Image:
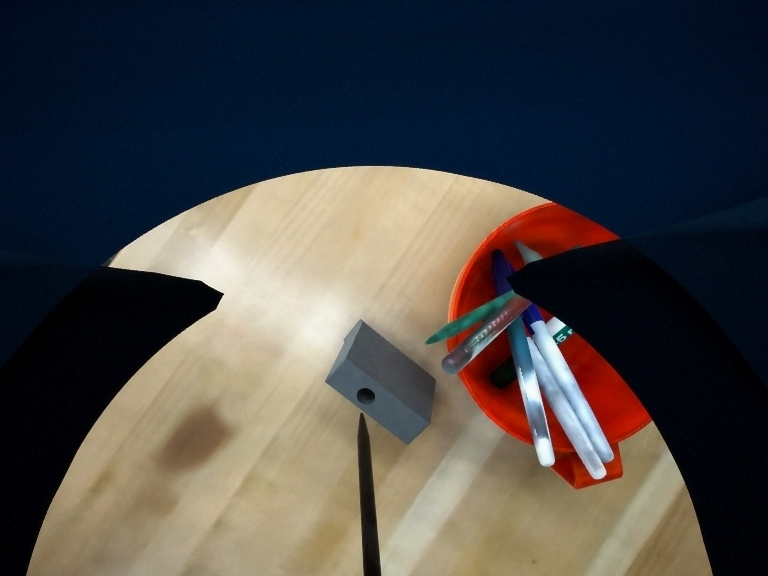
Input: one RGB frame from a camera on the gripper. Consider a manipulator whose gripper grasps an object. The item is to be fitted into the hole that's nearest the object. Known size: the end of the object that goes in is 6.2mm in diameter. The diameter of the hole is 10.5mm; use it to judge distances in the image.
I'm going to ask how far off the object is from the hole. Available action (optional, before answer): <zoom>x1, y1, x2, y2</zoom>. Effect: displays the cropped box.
<zoom>300, 380, 400, 480</zoom>
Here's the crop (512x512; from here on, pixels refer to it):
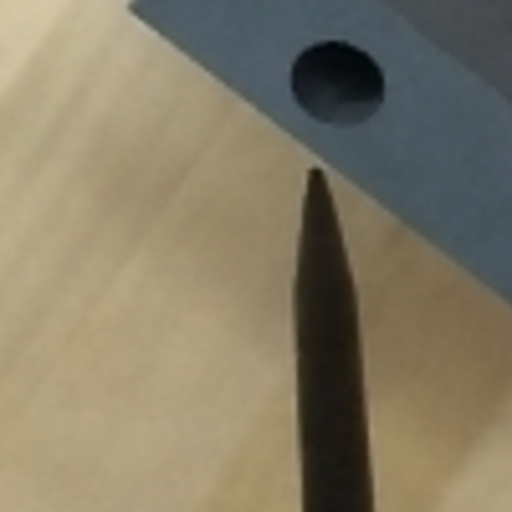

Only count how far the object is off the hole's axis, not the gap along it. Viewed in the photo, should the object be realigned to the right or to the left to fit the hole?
Left

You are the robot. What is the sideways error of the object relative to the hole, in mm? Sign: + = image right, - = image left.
+1 mm

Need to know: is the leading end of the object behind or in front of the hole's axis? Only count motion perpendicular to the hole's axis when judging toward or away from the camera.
In front

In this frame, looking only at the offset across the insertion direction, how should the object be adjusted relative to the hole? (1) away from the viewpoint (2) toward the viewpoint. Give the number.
1

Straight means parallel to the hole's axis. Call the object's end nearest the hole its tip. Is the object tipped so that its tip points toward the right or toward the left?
Its tip points toward the left.

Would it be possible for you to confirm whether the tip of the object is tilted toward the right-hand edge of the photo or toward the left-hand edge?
It is tilted toward the left-hand edge.

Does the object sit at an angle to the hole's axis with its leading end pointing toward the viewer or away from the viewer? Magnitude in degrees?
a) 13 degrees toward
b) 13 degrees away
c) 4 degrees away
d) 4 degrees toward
c

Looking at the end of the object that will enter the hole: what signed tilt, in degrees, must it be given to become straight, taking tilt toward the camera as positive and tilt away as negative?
4°
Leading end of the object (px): (316, 173)
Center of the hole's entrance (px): (337, 84)
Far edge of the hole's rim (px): (324, 123)
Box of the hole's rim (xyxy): [289, 41, 385, 125]
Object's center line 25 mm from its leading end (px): (326, 326)
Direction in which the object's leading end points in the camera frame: [-0.08, -0.35, 0.93]
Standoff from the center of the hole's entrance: 21 mm
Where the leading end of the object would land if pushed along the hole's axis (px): (354, 61)
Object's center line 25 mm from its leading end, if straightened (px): (263, 326)
